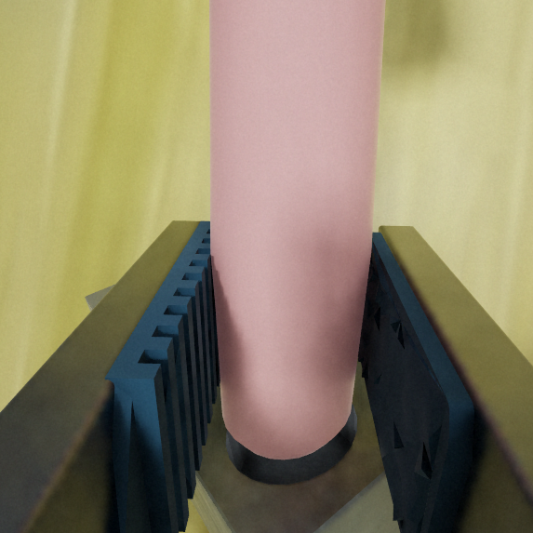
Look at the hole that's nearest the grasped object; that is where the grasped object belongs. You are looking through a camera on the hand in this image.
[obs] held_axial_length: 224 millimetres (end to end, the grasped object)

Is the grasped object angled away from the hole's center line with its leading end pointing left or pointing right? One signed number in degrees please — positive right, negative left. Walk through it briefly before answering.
Leading end at (287, 416)
50 mm back along its center line: (290, 144)
If it were straight, that would be at (244, 149)
The difference has a component of 45.5 px right
At about 7.61 px/mm, that's 45.5 / 7.61 = 6.0 mm
Its rear end leans asin(6.0 / 50) = 7° that way, so its leading end points left
=> -7
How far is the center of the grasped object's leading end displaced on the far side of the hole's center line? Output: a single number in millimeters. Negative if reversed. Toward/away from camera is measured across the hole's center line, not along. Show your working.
Leading end at (287, 416), hole at (291, 424)
Gap along the axis ≈ 4.4 mm
Pushed straight in, it lands at (289, 432)
Its miss has a component of 7.7 px to the near side
Scale that way ≈ 4.35 px/mm
Offset = 7.7 / 4.35 = 1.8 mm
=> -1.8
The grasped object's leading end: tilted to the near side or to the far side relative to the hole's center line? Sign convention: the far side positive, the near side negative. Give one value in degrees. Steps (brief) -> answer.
If it were straight, the grasped object would be seen about 41° from end-on
It's seen about 42° from end-on
Its rear end leans 42 - 41 = 1° to the far side, so its leading end points to the near side
=> -1
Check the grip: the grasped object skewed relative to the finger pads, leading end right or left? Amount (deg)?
Right, 1°
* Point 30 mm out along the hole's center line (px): (271, 295)
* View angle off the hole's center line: 40°
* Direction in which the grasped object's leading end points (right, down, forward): [0.00, 0.89, 0.45]
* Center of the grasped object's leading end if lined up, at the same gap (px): (288, 408)
